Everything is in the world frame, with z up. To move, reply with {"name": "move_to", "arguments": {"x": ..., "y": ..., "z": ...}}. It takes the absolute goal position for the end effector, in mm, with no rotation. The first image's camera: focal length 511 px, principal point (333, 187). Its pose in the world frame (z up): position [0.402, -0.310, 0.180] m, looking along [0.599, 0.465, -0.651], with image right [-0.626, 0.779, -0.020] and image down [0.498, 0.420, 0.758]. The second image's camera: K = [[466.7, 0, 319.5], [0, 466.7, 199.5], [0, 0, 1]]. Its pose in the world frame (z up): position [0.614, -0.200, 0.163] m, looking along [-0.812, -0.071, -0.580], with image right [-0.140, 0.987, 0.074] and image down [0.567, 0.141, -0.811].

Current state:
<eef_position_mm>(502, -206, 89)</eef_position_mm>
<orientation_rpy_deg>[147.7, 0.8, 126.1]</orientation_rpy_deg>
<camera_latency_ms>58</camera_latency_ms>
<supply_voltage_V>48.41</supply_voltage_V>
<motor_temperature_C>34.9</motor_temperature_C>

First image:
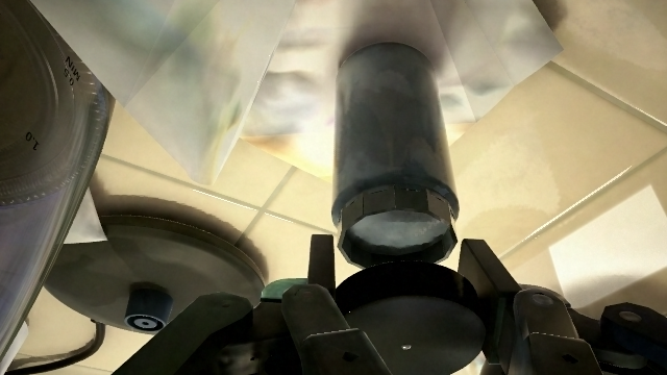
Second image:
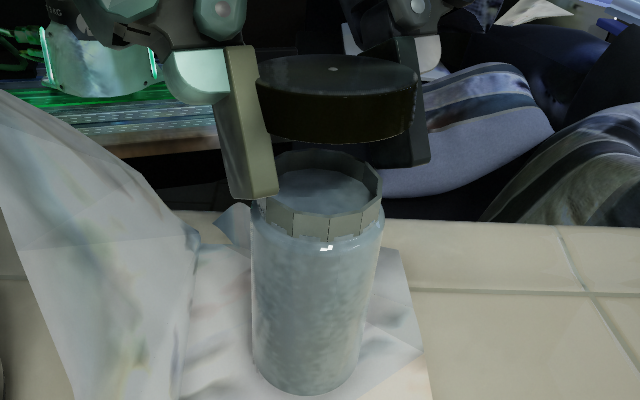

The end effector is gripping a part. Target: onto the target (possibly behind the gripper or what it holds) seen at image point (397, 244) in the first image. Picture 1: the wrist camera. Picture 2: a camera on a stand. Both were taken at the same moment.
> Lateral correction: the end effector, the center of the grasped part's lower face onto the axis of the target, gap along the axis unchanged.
{"name": "move_to", "arguments": {"x": 501, "y": -207, "z": 89}}
